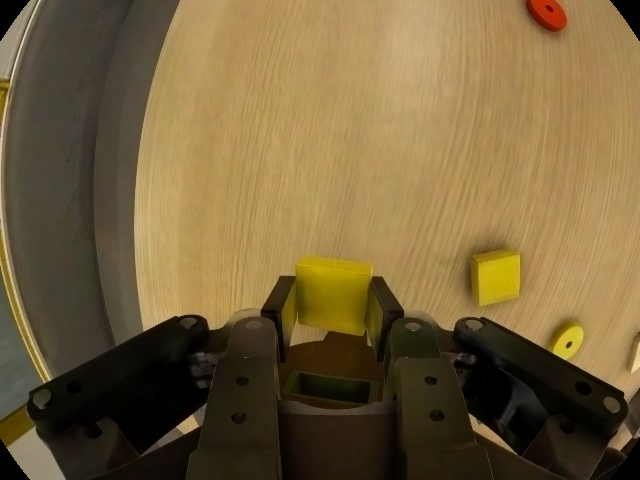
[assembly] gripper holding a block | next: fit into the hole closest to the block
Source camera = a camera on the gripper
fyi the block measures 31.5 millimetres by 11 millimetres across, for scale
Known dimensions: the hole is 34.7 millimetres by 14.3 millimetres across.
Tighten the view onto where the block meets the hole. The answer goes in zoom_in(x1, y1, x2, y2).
zoom_in(250, 240, 460, 450)
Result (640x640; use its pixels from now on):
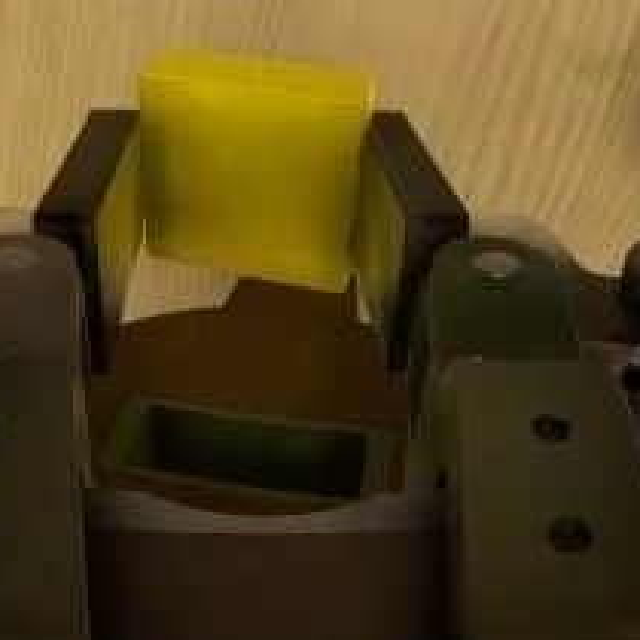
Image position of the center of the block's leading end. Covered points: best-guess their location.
x=252, y=257
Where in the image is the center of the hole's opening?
x=247, y=451
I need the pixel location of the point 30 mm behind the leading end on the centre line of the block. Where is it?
x=256, y=85
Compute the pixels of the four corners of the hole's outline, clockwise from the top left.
x=150, y=404, x=368, y=433, x=360, y=499, x=120, y=463
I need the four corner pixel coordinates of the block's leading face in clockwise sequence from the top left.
x=169, y=220, x=357, y=254, x=345, y=297, x=144, y=258
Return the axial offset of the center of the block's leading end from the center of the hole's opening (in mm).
23.0 mm
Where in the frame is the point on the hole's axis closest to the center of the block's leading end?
x=250, y=333
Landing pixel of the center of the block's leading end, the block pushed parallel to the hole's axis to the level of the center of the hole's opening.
x=249, y=370
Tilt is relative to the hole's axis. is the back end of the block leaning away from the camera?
no
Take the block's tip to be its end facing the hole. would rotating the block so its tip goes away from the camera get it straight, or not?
no
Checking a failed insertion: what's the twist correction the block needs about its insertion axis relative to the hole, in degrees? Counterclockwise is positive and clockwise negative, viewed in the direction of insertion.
4°
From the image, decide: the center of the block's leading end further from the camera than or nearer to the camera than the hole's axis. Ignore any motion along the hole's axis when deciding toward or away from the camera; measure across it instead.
Further
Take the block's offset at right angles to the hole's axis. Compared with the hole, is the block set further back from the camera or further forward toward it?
Further back
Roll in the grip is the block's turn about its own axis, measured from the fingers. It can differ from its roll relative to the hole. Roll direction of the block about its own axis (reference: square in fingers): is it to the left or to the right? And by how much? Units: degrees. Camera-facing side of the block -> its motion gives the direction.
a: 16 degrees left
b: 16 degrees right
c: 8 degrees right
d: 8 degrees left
a
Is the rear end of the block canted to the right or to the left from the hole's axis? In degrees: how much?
Right, 1 degree
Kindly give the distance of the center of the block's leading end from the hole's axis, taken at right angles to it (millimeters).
19.9 mm
